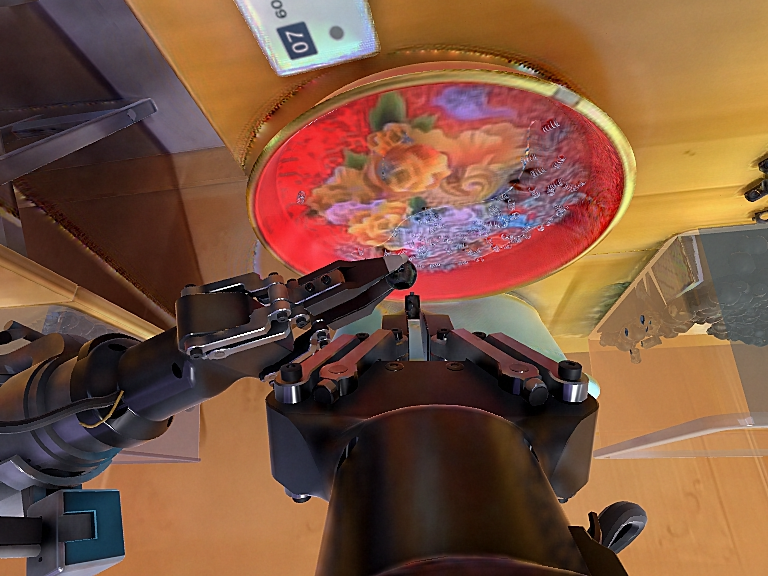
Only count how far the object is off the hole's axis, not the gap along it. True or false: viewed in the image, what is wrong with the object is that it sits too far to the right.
True
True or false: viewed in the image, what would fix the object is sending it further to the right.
False
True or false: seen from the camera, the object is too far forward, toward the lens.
True
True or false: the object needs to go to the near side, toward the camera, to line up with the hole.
False
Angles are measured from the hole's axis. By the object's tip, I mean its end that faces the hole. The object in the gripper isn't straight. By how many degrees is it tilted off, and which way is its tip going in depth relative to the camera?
16°, tip toward the camera
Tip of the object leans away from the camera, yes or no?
No
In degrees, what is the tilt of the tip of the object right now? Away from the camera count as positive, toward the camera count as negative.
-16°
